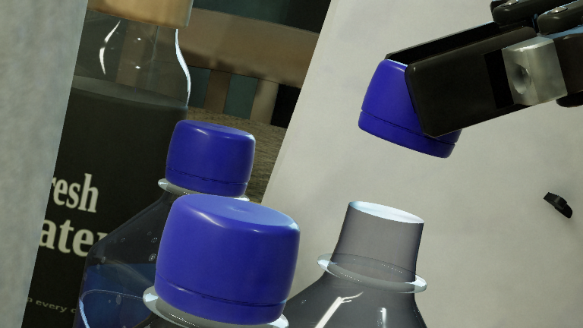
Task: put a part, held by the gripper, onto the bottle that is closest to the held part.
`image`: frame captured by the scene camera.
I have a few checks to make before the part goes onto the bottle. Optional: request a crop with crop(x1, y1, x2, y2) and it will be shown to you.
crop(300, 80, 480, 260)
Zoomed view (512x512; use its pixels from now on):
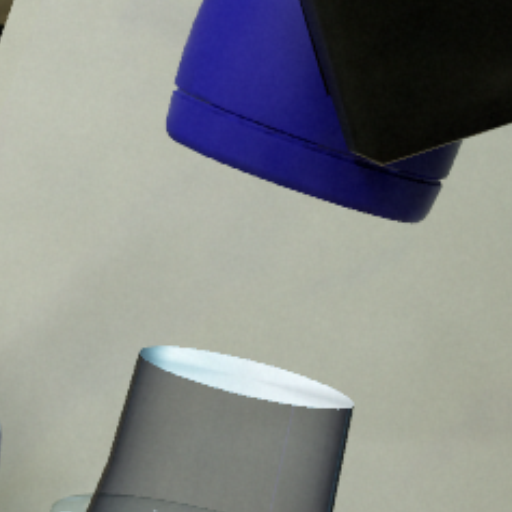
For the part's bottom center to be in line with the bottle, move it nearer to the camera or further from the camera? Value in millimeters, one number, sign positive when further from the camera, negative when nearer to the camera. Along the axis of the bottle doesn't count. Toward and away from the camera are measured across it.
-8.2
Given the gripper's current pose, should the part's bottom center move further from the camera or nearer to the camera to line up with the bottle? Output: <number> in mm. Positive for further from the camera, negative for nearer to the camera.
-8.2
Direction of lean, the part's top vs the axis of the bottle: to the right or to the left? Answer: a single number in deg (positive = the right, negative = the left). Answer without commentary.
+6
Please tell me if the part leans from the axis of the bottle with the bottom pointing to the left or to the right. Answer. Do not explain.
Left
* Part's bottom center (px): [292, 177]
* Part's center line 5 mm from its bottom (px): [308, 133]
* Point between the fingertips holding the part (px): [286, 48]
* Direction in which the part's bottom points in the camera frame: [-0.32, 0.94, 0.14]
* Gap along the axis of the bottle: 20.4 mm
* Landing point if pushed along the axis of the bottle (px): [247, 364]
